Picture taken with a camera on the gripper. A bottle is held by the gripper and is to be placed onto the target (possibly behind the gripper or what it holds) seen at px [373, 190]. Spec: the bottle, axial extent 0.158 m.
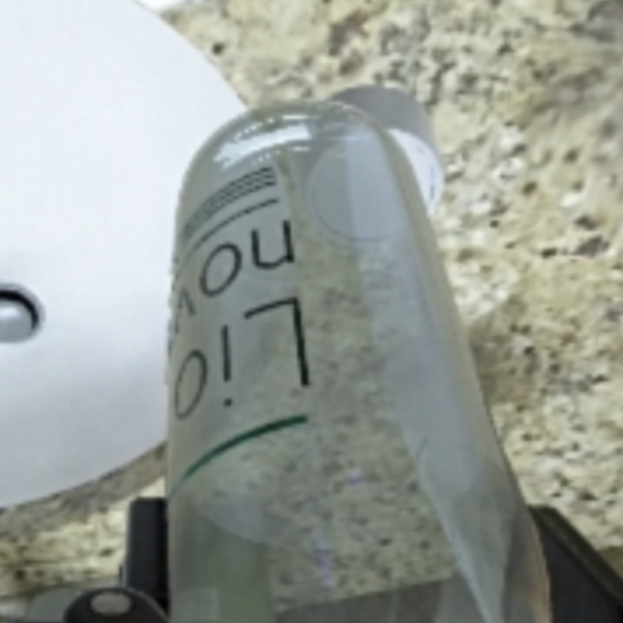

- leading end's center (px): (294, 199)
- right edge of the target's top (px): (443, 173)
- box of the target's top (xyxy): [304, 126, 443, 249]
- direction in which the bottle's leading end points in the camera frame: [0.02, -0.71, 0.71]
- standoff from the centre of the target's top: 4.9 mm
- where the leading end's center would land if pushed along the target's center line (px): (292, 189)
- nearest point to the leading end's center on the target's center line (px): (376, 201)
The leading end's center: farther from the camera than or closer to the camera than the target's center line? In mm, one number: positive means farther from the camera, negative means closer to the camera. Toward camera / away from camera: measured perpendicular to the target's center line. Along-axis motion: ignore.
-5.9
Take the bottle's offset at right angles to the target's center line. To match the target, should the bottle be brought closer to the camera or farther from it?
Farther
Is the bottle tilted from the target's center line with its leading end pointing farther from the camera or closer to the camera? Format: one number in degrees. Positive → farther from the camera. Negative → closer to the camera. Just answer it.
-5
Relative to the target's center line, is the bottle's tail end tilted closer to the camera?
no
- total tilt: 5°
